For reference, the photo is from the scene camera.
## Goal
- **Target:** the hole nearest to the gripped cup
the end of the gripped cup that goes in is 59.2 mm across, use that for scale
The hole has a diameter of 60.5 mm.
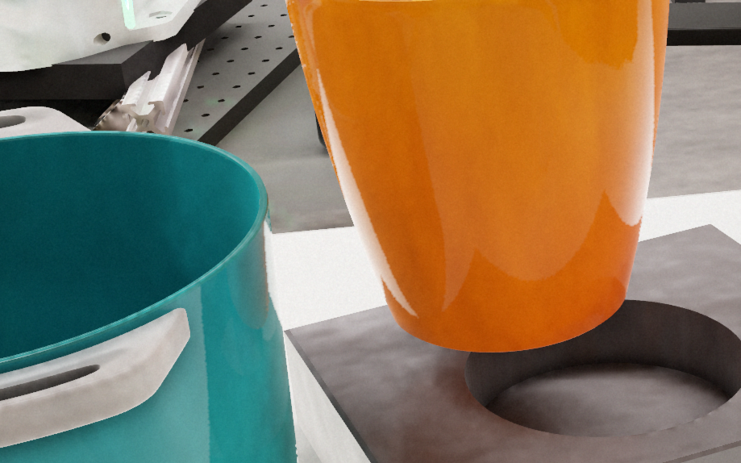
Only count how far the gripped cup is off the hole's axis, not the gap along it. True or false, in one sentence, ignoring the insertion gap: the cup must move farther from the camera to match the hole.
False, it must not move farther from the camera.

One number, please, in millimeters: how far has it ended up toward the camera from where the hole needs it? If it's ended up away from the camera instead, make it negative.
-7.1 mm

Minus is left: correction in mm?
19.7 mm

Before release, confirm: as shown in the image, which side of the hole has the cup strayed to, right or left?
Left

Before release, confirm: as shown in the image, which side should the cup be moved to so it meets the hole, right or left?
Right
